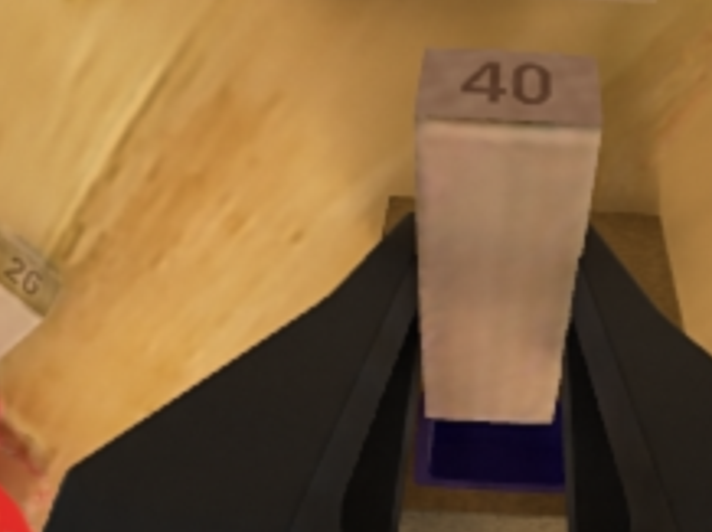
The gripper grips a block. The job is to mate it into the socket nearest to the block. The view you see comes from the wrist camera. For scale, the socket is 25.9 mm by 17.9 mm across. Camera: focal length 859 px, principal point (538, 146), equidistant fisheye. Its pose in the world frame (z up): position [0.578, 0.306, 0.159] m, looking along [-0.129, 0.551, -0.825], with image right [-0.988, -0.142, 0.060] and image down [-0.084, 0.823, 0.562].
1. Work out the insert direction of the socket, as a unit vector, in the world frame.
[-0.03, 1.00, 0.00]
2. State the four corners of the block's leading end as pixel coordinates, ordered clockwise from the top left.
(430, 354), (550, 359), (552, 424), (425, 418)
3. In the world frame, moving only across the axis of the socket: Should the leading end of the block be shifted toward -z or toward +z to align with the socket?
+z
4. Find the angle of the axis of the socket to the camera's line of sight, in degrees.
37°
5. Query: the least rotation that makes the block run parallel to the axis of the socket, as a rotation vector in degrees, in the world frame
[7, 0, -2]
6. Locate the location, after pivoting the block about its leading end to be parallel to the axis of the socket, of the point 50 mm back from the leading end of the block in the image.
(516, 151)
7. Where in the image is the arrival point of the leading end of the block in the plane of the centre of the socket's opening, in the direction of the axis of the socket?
(487, 412)
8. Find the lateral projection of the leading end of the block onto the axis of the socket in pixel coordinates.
(507, 418)
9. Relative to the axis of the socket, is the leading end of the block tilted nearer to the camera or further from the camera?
further
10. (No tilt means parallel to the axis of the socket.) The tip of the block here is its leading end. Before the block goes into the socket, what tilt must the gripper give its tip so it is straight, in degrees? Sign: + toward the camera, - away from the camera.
+8°
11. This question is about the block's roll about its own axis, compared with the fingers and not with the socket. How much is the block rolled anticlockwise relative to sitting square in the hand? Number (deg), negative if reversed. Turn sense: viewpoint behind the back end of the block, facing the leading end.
1
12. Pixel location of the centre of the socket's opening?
(504, 441)
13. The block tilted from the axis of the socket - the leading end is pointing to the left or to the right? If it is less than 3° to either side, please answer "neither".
neither
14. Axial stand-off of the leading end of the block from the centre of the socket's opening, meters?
0.0066 m
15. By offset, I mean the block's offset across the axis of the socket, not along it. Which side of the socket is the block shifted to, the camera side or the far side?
The far side, 6.0 mm.
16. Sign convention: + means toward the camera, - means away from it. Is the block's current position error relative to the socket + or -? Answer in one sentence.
The error is -.
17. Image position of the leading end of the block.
(489, 389)
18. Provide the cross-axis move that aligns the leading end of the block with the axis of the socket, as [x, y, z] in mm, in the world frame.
[-2.8, -0.1, 6.4]
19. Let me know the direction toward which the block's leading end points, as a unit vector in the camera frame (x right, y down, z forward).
[-0.08, 0.75, 0.66]
